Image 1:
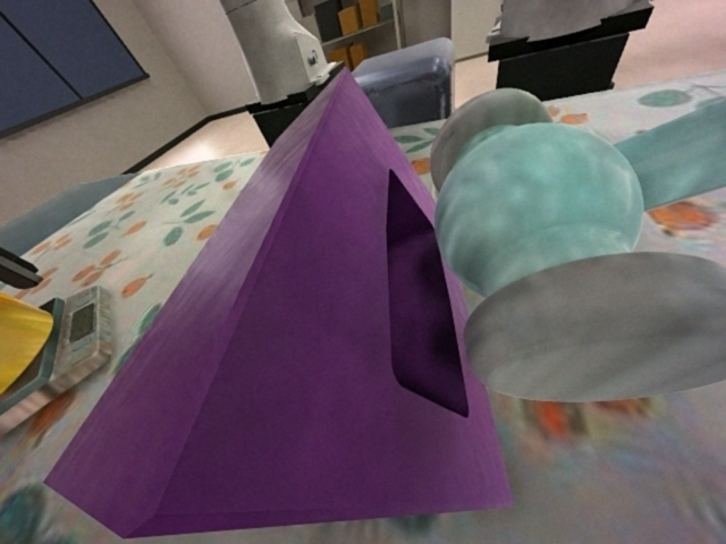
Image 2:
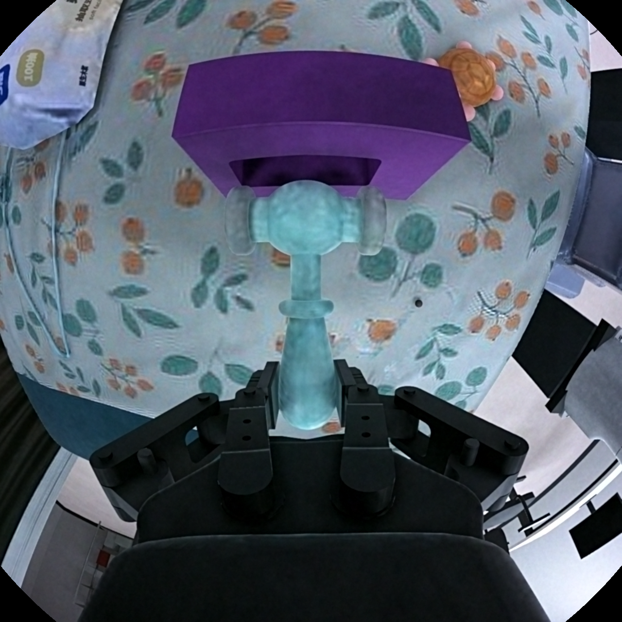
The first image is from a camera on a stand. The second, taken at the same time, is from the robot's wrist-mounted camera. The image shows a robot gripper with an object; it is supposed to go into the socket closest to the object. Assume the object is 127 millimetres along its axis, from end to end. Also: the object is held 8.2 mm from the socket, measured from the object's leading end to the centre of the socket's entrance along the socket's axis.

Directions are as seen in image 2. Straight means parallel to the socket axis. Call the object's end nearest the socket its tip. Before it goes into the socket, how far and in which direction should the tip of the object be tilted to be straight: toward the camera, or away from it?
5° away from the camera
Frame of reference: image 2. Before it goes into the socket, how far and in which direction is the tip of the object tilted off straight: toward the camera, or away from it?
5° toward the camera
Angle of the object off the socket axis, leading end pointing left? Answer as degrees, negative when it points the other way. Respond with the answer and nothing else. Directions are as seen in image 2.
-1
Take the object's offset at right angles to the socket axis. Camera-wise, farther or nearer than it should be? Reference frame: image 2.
Nearer
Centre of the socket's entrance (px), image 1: (422, 270)
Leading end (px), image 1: (439, 247)
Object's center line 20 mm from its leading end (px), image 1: (524, 216)
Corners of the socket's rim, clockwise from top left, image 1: (386, 161), (436, 230), (473, 421), (385, 379)
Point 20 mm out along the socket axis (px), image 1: (493, 241)
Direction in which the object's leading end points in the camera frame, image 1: [-0.83, 0.31, 0.46]
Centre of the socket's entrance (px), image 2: (305, 172)
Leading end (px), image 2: (305, 182)
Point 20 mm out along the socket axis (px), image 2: (305, 208)
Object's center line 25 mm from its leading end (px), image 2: (305, 231)
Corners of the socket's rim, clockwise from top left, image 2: (225, 159), (384, 157), (367, 187), (243, 188)
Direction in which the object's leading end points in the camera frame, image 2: [0.00, -0.99, -0.15]
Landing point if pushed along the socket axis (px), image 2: (305, 167)
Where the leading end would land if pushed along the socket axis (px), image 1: (413, 259)
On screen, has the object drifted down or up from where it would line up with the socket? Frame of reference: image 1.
Up
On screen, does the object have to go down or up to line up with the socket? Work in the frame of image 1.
Down
